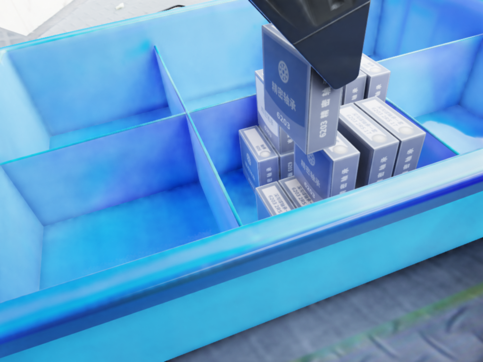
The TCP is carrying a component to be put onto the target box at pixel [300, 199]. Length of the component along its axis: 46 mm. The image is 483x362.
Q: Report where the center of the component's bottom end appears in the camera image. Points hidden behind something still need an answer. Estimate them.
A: (297, 126)
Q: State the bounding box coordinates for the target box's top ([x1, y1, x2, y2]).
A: [278, 175, 324, 225]
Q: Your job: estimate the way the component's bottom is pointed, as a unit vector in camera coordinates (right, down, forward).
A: [0.07, 0.74, 0.67]
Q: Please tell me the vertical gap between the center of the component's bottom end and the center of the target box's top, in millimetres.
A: 58.9
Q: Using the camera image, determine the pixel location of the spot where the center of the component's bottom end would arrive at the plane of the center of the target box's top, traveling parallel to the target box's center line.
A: (296, 207)
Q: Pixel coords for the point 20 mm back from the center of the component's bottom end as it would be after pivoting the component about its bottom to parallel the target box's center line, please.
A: (297, 90)
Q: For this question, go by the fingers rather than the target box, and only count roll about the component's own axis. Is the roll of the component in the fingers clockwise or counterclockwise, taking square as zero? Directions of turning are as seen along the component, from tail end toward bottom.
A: Counterclockwise
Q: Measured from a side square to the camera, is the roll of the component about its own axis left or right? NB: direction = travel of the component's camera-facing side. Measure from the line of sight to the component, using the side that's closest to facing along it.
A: Right
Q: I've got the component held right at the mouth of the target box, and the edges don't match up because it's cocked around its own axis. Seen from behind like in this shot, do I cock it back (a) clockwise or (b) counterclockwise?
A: a
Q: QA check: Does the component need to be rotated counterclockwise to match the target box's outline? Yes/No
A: No
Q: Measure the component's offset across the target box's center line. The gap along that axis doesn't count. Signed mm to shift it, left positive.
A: -2.2 mm
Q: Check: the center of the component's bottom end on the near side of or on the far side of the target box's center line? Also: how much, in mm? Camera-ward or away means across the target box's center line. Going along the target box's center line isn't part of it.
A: 7.2 mm to the near side
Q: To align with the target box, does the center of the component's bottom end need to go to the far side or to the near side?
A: Far side
